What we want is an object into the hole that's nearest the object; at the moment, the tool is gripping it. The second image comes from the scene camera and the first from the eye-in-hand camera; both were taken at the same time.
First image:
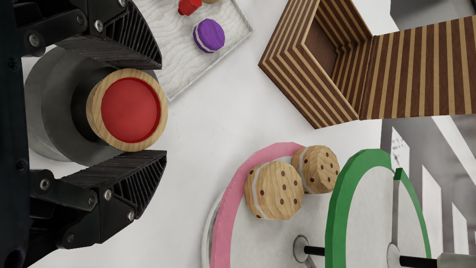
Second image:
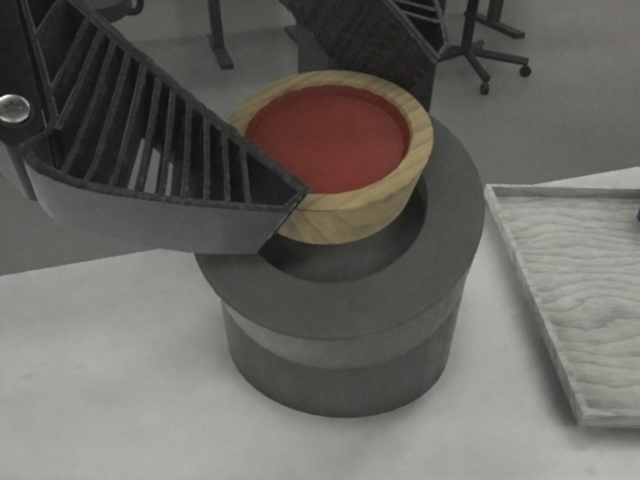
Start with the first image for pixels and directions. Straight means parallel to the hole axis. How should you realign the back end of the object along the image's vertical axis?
Tilt it down
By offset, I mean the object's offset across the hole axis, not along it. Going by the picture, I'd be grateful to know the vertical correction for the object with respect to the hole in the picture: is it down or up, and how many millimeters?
Up, 0.9 mm
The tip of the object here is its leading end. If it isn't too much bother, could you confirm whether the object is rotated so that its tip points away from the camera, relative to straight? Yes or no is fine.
Yes
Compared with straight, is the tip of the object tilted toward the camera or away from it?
The tip is tilted 6° away from the camera.
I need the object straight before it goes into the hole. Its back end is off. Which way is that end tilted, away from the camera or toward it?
Toward the camera.
